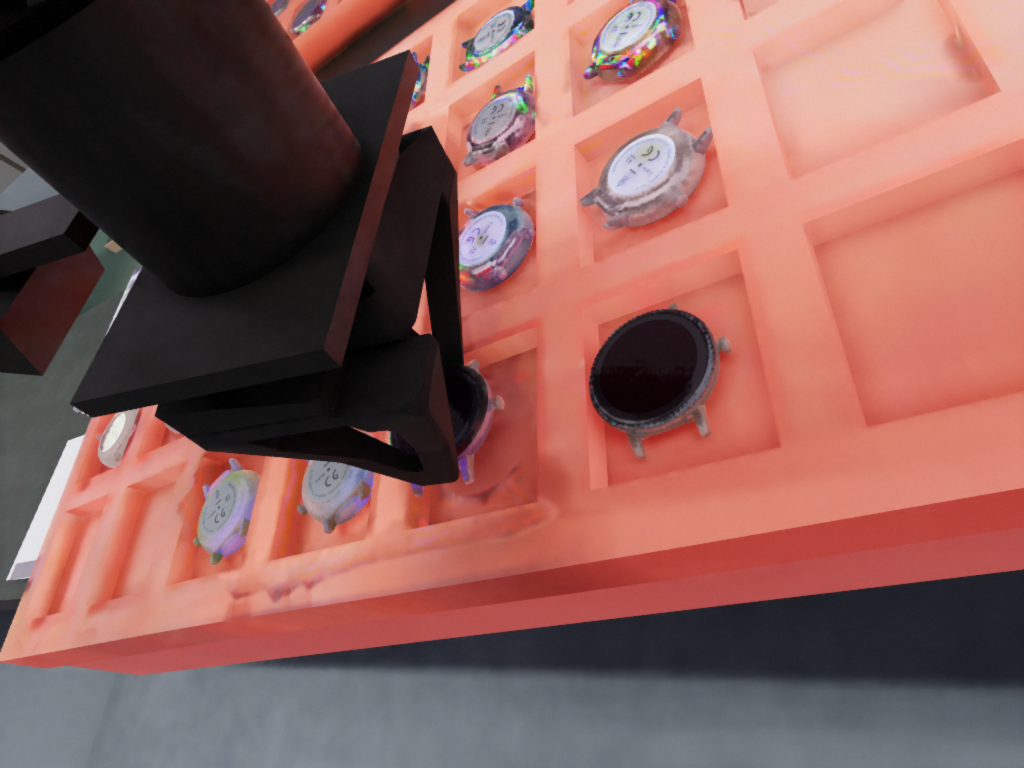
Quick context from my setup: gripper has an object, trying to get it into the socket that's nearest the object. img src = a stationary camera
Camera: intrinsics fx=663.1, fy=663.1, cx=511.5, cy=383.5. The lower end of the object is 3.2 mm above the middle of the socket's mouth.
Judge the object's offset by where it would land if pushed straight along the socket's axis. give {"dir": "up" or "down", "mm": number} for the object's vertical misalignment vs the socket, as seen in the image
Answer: {"dir": "down", "mm": 4}
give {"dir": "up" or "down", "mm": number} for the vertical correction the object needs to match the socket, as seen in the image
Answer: {"dir": "up", "mm": 4}
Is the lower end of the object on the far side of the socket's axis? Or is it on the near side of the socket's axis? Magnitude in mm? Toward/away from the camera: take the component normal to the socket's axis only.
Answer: far side, 5 mm
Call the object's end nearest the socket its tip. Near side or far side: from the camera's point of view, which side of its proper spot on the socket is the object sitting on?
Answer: Far side
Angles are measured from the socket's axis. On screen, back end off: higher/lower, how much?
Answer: Higher, 5°
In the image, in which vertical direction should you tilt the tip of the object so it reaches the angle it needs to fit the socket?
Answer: Up
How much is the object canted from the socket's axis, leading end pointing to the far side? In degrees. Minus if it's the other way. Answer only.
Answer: 1
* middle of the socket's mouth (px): (472, 427)
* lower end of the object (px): (452, 428)
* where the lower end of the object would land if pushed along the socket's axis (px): (457, 432)
